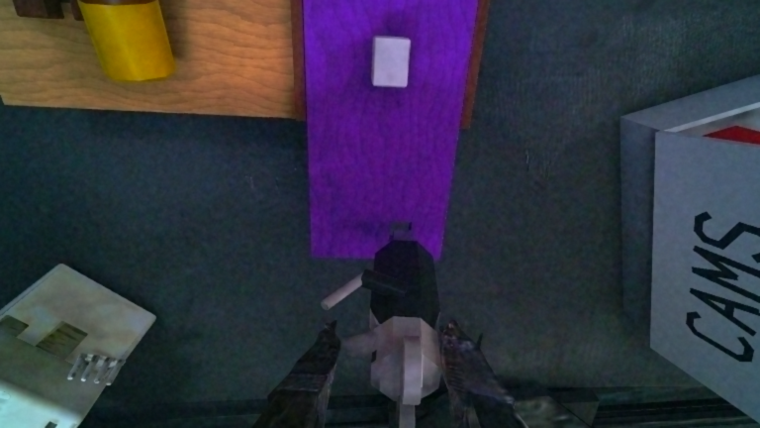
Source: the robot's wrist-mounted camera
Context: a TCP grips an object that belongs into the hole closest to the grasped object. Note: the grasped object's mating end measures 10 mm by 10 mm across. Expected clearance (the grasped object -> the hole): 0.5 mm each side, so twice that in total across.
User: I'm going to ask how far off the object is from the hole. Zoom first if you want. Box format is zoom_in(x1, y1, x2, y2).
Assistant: zoom_in(320, 180, 440, 300)
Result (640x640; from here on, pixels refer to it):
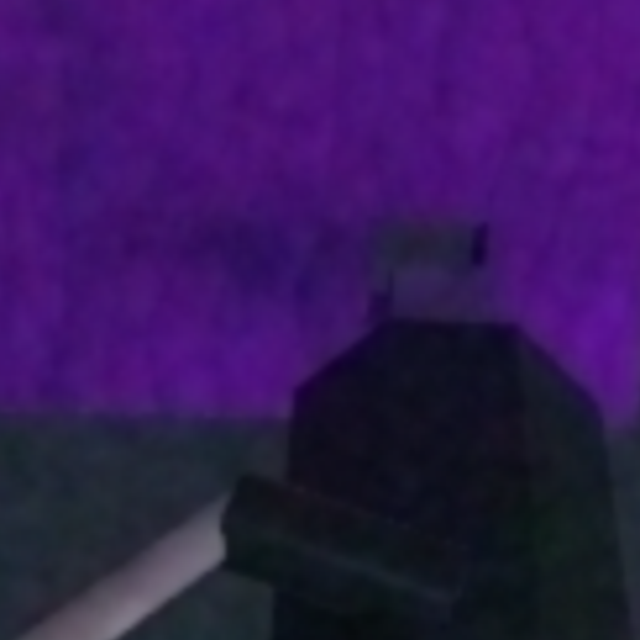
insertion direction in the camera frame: [-0.04, -0.44, 0.89]
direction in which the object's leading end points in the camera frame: [0.04, -0.49, 0.87]
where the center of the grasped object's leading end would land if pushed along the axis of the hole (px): [428, 234]
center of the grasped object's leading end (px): [439, 294]
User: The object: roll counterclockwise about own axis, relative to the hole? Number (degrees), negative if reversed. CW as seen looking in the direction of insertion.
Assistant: 1.5
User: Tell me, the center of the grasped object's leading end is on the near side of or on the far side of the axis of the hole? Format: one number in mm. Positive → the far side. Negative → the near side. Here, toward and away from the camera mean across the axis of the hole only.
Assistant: -4.5
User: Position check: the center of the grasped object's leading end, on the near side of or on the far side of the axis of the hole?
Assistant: near side
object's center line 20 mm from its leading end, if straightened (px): [460, 408]
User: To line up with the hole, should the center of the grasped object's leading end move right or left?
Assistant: left
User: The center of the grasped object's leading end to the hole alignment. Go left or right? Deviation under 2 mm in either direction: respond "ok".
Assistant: ok
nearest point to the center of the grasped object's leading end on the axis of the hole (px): [434, 335]
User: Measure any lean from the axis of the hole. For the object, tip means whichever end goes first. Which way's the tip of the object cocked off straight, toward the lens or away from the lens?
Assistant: Toward
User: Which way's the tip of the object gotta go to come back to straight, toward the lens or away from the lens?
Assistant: Away
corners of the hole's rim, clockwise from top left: [371, 221], [485, 225], [475, 325], [364, 321]
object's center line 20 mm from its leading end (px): [442, 418]
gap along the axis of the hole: 12.2 mm
